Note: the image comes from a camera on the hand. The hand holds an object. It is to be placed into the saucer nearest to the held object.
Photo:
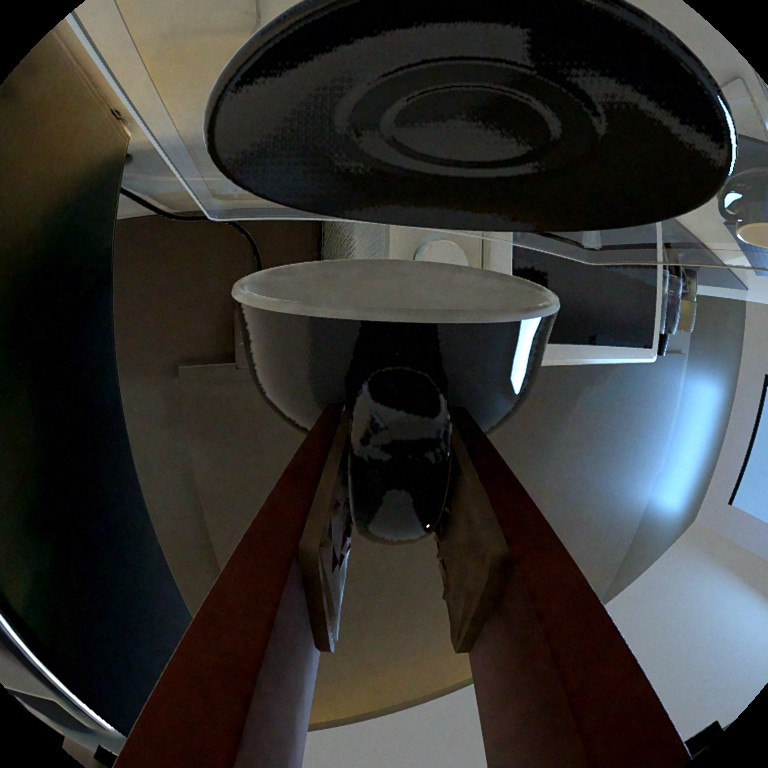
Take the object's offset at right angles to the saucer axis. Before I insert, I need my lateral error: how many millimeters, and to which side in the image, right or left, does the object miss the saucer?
23.9 mm, left
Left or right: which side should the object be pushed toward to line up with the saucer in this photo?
right
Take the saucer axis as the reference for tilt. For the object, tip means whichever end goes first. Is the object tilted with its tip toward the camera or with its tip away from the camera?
It's tilted 12° with its tip toward the camera.
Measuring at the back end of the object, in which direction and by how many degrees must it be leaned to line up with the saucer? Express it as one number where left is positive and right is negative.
-2°
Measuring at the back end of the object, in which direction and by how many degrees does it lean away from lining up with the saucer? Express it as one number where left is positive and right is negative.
+2°
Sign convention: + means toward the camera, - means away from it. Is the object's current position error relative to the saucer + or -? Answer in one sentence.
The error is -.
